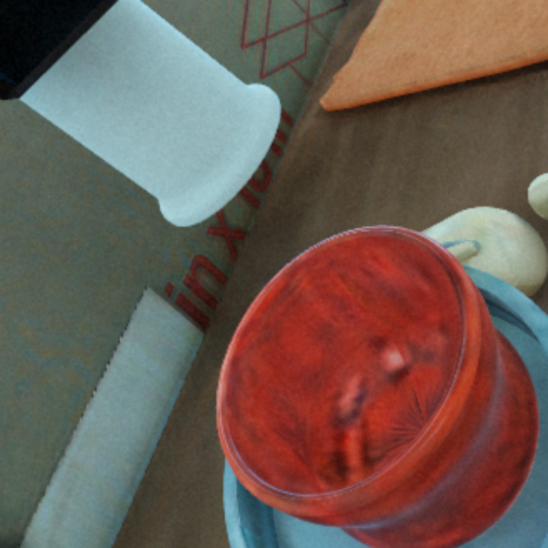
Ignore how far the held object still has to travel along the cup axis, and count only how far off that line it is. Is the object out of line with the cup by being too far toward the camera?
No

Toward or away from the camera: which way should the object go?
Toward the camera

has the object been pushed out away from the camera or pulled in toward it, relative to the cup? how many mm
pushed out away from the camera, 19.6 mm

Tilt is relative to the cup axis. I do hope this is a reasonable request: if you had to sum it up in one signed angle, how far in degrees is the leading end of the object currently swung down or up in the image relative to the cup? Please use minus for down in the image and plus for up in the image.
+5°

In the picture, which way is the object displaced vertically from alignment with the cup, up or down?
Up

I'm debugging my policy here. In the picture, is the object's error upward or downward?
Upward

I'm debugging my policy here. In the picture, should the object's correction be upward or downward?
Downward
